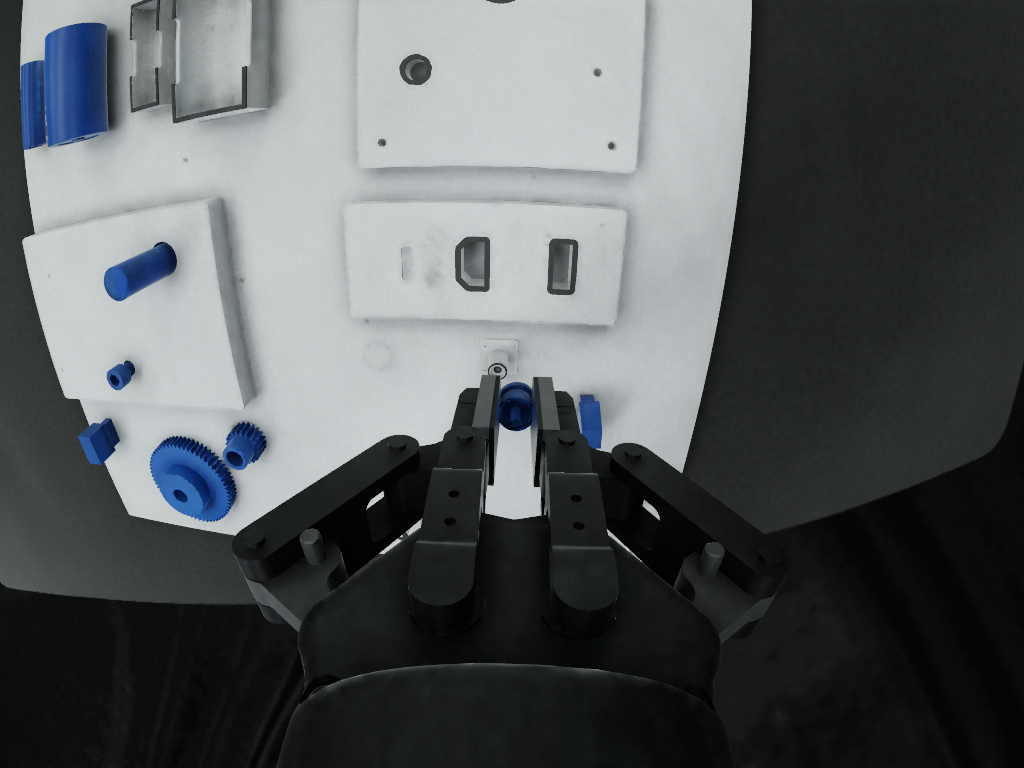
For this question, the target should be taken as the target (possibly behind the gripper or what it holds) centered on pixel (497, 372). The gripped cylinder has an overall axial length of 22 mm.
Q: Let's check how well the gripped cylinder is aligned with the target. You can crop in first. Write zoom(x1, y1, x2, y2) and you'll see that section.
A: zoom(460, 320, 590, 450)
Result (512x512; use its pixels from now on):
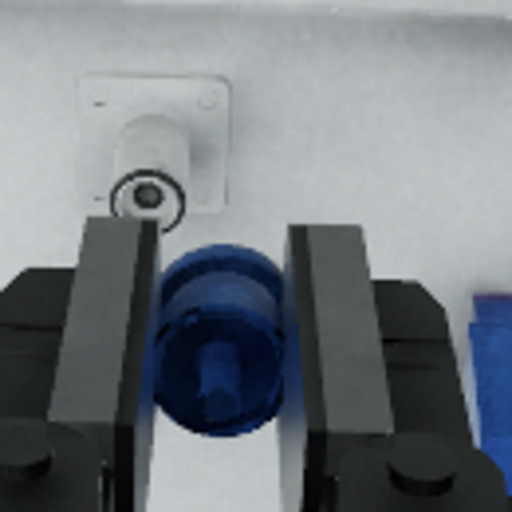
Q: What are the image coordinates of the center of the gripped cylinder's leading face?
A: [222, 309]
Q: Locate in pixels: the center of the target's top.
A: [147, 204]
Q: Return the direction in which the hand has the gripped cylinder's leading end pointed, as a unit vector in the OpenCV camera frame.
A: [0.01, -0.35, 0.94]
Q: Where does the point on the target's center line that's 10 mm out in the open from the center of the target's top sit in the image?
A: [143, 248]
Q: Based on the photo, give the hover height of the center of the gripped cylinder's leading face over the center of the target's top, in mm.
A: 25.9
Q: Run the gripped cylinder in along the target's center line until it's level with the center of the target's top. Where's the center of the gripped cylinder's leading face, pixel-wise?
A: [223, 190]
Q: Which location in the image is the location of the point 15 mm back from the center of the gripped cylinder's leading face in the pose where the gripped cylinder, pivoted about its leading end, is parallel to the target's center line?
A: [220, 392]
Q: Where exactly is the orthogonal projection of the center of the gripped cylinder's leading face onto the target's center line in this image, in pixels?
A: [136, 325]
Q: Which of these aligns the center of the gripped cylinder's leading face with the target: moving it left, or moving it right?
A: Left
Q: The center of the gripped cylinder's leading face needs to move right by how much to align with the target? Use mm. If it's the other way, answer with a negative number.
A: -8.2
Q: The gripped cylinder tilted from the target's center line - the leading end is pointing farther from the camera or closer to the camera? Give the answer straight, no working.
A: Farther
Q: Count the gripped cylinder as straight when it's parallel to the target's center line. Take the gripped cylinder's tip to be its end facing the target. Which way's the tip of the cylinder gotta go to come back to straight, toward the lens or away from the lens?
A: Toward
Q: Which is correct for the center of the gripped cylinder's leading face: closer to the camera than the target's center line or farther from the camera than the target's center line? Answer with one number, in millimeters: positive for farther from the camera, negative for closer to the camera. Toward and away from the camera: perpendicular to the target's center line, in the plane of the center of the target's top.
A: -2.3
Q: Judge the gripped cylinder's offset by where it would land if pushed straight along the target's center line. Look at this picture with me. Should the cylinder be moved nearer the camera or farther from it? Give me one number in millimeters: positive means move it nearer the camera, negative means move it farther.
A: -2.3 mm
